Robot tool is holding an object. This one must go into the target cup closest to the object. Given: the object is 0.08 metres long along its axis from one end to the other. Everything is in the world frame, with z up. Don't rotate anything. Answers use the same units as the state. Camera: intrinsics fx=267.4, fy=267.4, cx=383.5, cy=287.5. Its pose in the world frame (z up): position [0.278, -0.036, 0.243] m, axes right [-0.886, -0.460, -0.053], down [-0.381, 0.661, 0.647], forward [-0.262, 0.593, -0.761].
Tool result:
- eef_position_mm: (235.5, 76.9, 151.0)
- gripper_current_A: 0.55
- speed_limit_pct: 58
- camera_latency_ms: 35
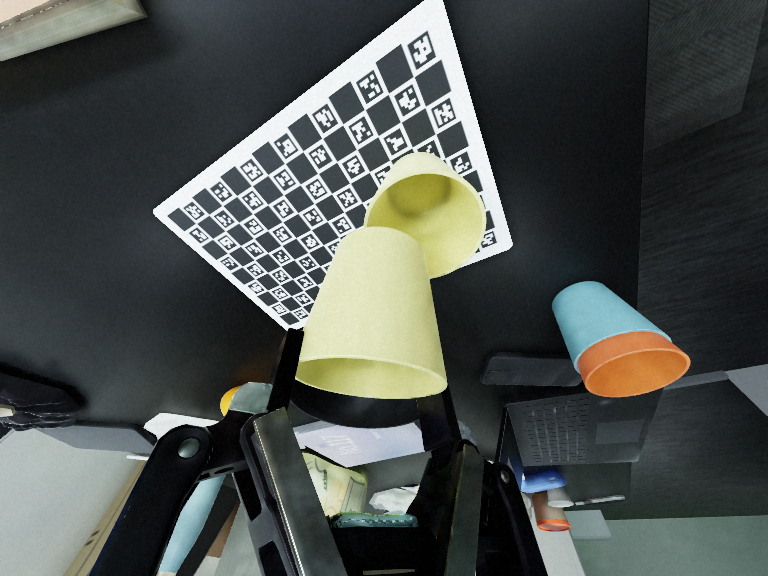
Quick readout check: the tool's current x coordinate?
235.5 mm

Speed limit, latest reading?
58%

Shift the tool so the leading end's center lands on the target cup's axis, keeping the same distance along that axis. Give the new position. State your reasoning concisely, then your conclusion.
Now at (235.5, 76.9, 151.0)
Move by (-17.5, -24.9, 0.0)
x: 235.5 - 17.5 = 218.0
y: 76.9 - 24.9 = 52.0
z: 151.0 + 0.0 = 151.0
Answer: (218.0, 52.0, 151.0)

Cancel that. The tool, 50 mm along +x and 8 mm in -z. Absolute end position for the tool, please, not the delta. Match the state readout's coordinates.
(285.5, 76.9, 143.0)
